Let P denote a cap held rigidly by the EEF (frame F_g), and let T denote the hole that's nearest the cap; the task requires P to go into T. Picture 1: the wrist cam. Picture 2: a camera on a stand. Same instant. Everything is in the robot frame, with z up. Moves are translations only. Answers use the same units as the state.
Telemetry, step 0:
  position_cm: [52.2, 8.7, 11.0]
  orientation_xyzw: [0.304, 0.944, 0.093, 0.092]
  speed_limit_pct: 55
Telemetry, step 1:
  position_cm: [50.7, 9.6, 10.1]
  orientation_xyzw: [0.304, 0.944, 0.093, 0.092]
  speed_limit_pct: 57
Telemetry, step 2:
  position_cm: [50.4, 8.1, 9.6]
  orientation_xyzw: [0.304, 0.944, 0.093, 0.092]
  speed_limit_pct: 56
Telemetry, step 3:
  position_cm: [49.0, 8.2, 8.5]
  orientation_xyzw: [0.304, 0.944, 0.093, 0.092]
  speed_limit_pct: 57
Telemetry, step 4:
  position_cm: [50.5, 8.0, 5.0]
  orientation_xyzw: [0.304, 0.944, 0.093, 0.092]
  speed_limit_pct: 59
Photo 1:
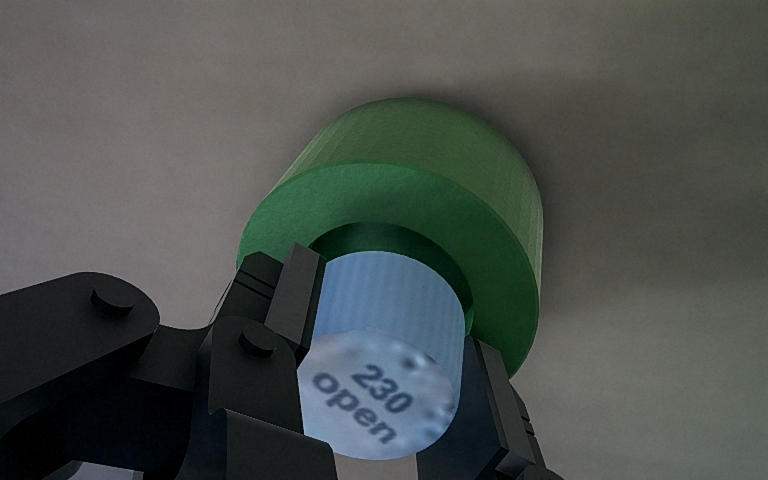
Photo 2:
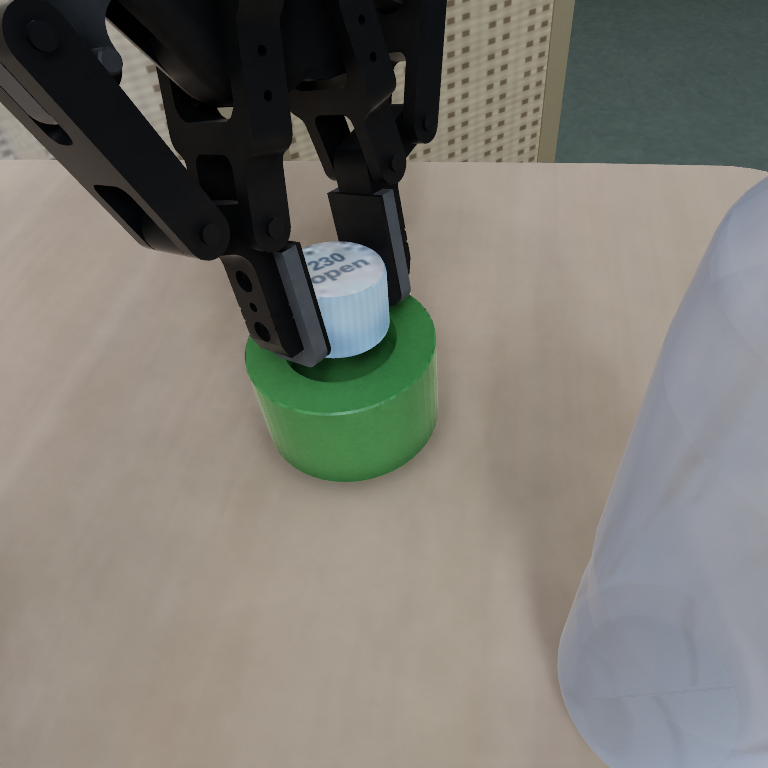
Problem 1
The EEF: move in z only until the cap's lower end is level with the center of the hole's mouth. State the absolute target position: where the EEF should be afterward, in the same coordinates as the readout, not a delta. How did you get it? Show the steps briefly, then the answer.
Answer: Now at [50.5, 8.0, 5.0]
Move by [0.0, 0.0, -0.5]
x: 50.5 + 0.0 = 50.5
y: 8.0 + 0.0 = 8.0
z: 5.0 - 0.5 = 4.5
So: [50.5, 8.0, 4.5]

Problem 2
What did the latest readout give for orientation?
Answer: [0.304, 0.944, 0.093, 0.092]

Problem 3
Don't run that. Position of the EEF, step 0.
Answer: [52.2, 8.7, 11.0]
